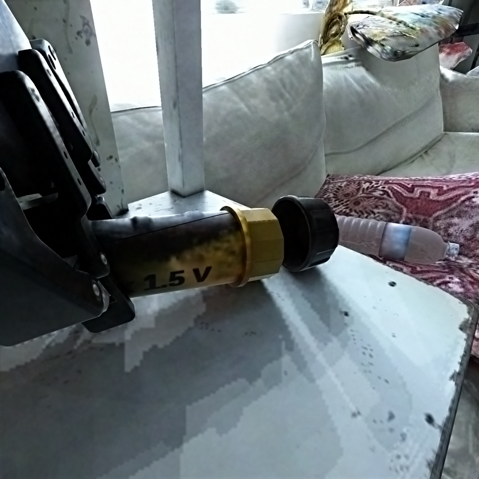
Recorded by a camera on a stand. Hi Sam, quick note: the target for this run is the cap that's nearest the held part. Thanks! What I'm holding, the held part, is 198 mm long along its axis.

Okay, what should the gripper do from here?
Swing the held part's rear end 2 degrees toward the bottom of the picture and 2 degrees away from the viewer, pivoting on its leading end. Shift the held part 3.1 mm toward the top of the picture. Then guide it straight in.
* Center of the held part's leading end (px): [264, 242]
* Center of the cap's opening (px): [287, 234]
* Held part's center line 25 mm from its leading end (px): [229, 246]
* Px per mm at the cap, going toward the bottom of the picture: 1.5
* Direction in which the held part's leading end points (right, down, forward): [0.90, -0.10, 0.43]
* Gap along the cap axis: 19.0 mm
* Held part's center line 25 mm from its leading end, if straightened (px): [229, 248]
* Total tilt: 3 degrees
